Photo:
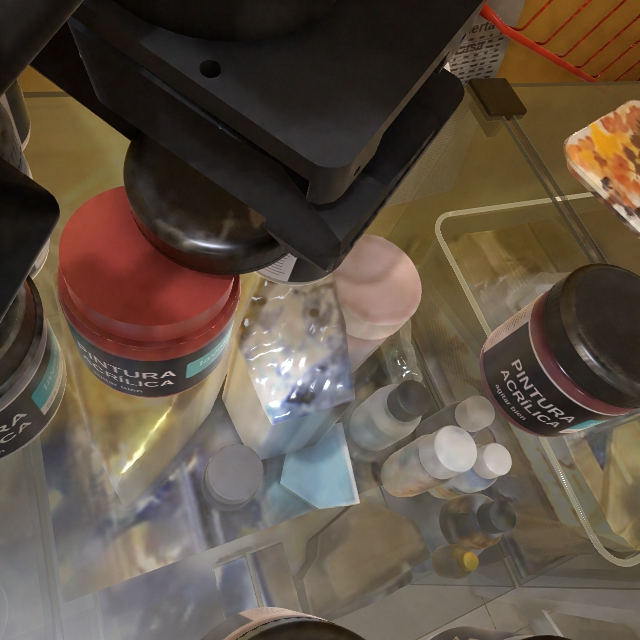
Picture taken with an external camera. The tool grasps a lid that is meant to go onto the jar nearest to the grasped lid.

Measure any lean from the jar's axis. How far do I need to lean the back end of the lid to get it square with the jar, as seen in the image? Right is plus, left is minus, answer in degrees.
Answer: 5°

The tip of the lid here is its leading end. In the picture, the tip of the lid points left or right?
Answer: right

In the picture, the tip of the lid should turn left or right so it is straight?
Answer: left

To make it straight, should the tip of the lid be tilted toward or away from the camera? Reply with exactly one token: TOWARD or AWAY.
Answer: TOWARD

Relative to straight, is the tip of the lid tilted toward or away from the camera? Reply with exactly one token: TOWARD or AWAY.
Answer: AWAY

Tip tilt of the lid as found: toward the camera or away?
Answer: As found, the tip is tilted 7° away from the camera.

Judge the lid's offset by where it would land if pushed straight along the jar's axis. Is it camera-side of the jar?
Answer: No.

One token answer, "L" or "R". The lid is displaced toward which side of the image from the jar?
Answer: R

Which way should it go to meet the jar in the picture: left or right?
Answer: Left

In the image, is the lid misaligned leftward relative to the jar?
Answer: No
